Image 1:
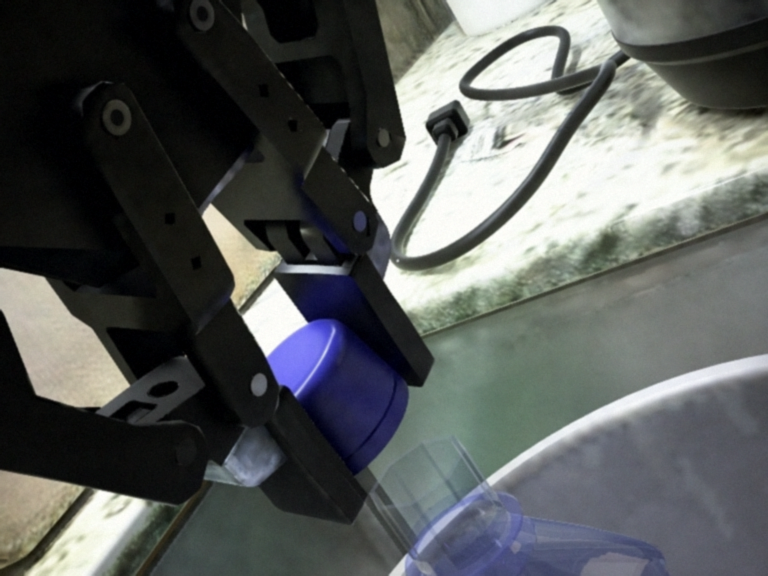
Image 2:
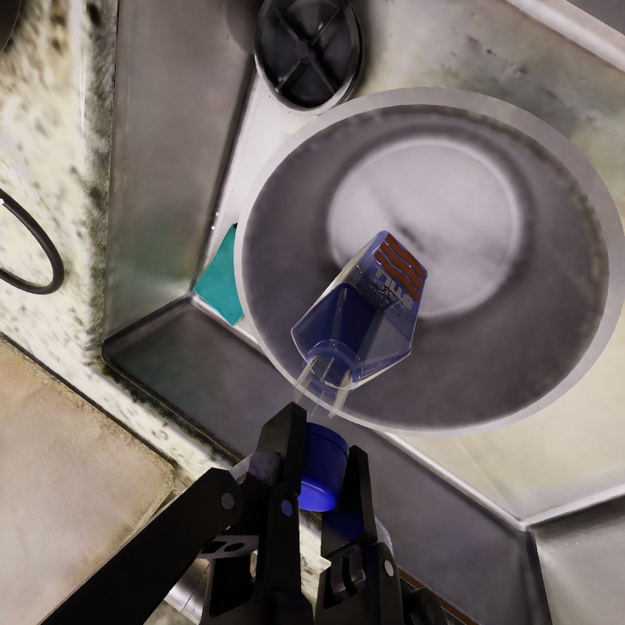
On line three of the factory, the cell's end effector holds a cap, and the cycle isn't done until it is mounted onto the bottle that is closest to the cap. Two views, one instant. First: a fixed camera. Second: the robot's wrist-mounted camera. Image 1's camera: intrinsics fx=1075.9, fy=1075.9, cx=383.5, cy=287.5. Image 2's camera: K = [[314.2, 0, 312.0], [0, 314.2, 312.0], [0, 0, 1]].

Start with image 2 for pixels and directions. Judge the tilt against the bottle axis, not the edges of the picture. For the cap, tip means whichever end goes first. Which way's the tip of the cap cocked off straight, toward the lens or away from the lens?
Toward

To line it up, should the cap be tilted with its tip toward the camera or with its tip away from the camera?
Tilt it 7° with its tip away from the camera.

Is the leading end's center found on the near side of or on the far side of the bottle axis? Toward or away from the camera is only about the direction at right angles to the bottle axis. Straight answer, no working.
far side

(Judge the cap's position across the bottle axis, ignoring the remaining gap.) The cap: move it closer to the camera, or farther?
Closer

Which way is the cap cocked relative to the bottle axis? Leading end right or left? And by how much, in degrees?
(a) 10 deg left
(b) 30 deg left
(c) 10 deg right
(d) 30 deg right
a

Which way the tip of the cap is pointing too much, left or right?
It points too much to the left.
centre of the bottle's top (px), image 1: (416, 471)
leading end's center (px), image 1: (354, 430)
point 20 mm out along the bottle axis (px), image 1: (371, 405)
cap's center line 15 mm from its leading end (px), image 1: (308, 388)
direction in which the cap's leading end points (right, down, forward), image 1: [0.65, 0.66, 0.38]
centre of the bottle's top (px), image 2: (315, 399)
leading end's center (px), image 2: (313, 442)
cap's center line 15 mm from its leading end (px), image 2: (304, 476)
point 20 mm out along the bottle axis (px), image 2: (299, 430)
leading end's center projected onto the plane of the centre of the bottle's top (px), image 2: (328, 410)
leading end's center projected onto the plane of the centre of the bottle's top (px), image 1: (400, 496)
